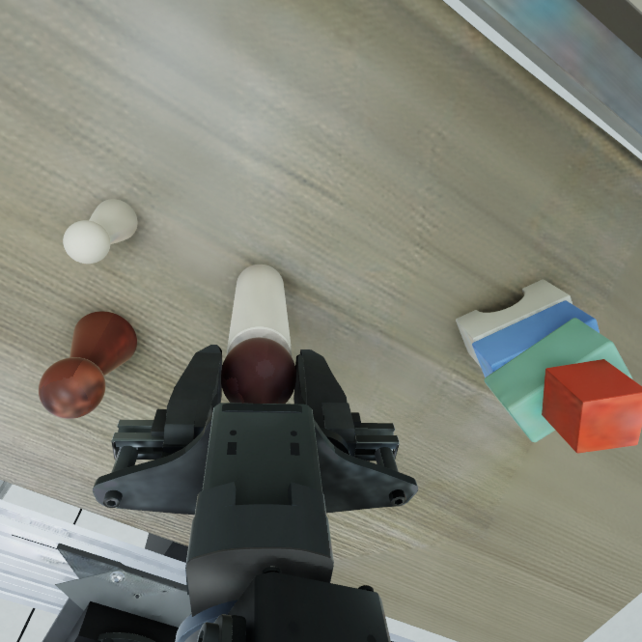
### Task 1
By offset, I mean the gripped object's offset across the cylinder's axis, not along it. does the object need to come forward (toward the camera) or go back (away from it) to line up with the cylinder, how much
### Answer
forward, 3.3 mm
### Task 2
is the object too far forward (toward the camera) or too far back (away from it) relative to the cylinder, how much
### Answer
too far back, 3.3 mm
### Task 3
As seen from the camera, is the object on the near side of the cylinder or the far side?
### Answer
far
